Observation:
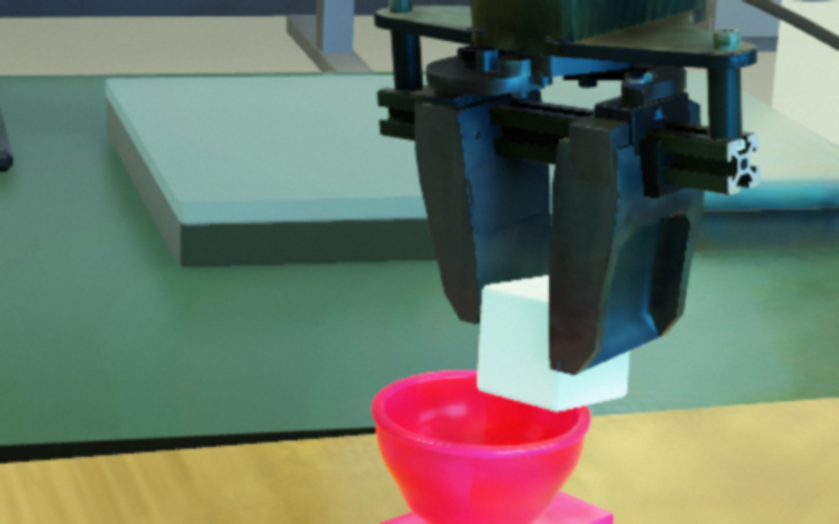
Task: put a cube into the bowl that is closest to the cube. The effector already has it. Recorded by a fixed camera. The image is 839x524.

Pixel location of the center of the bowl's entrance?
(481, 407)

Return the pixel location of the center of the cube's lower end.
(551, 394)

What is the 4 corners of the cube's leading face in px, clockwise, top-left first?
(474, 391), (547, 376), (628, 397), (556, 413)

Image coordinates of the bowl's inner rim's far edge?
(485, 373)

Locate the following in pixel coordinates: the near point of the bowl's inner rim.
(477, 445)

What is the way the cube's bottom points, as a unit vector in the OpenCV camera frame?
[-0.05, 0.98, 0.18]

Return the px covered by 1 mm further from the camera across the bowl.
1.7

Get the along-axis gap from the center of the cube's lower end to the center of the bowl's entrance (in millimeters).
3.4

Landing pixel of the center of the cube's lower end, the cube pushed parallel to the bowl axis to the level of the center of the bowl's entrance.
(550, 408)

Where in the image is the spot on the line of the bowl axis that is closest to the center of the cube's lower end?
(482, 393)

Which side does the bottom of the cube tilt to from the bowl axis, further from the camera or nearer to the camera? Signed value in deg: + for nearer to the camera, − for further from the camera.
7.1

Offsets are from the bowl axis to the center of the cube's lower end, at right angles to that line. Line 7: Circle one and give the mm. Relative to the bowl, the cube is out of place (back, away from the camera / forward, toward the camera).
Back, away from the camera, 2.1 mm

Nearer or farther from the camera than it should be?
farther
